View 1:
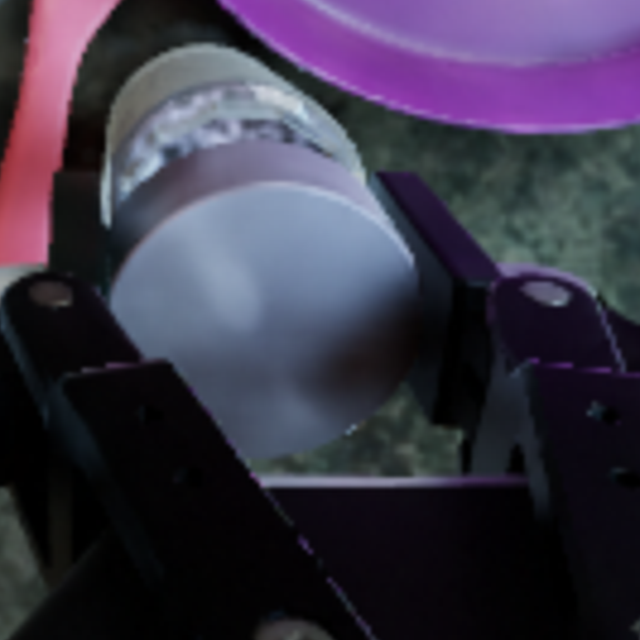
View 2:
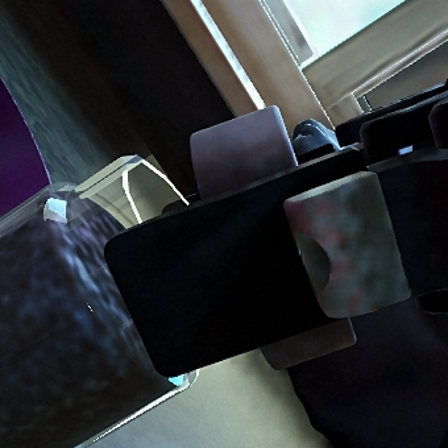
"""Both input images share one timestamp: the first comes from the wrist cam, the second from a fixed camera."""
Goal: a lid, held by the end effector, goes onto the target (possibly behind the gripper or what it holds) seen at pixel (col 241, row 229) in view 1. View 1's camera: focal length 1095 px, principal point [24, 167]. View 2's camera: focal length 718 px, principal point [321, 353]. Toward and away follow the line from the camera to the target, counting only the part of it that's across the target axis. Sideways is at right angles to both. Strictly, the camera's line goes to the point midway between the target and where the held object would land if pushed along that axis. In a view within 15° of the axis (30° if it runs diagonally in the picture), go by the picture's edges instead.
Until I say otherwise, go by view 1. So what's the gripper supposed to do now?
Swing the lid's tail end 14° toward the camera, pivoting on its leading end. Move the lid 2.3 mm right and 4.9 mm toward the camera. Then guide it straight on.
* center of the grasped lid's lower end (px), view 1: [242, 275]
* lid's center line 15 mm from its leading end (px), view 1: [262, 331]
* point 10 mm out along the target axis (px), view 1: [248, 246]
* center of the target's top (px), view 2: [190, 247]
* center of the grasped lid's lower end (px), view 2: [237, 255]
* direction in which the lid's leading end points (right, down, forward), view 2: [-0.95, 0.32, 0.05]
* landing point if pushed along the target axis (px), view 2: [207, 273]
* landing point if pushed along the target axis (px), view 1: [238, 264]
